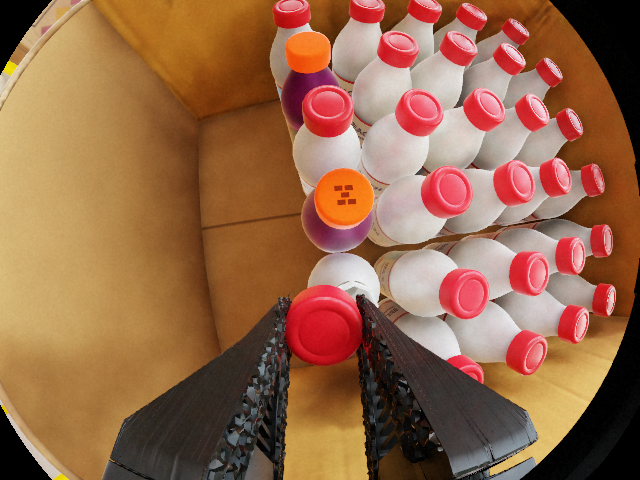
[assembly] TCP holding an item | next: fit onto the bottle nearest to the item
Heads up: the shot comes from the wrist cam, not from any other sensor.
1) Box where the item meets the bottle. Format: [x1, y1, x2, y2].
[240, 240, 450, 450]
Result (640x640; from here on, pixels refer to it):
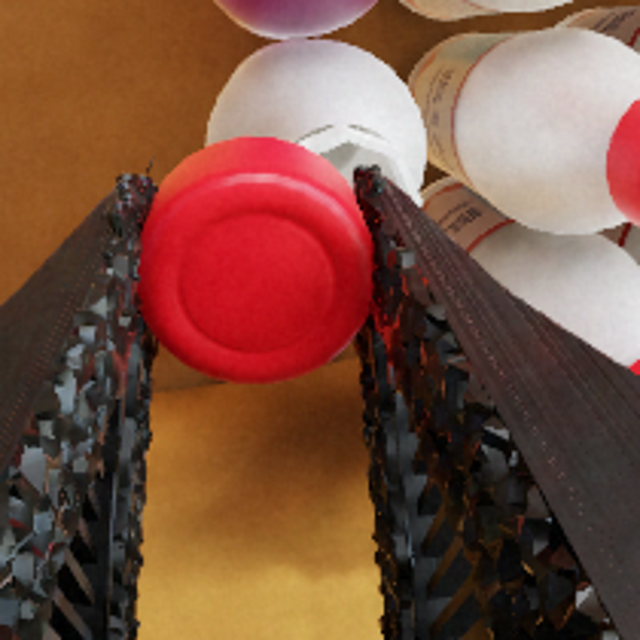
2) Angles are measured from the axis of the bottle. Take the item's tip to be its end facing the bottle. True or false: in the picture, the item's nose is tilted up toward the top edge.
True
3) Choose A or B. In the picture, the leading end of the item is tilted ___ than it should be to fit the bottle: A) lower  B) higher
B
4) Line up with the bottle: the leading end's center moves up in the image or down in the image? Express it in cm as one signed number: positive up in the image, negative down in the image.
0.02
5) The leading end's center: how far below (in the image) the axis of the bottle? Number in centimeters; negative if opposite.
0.02
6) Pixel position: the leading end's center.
(254, 242)
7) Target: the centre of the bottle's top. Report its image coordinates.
(348, 205)
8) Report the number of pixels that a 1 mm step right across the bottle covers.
6.2
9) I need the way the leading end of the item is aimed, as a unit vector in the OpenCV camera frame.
[0.00, -0.06, 1.00]
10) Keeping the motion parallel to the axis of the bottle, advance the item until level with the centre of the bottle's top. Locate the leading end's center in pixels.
(254, 208)
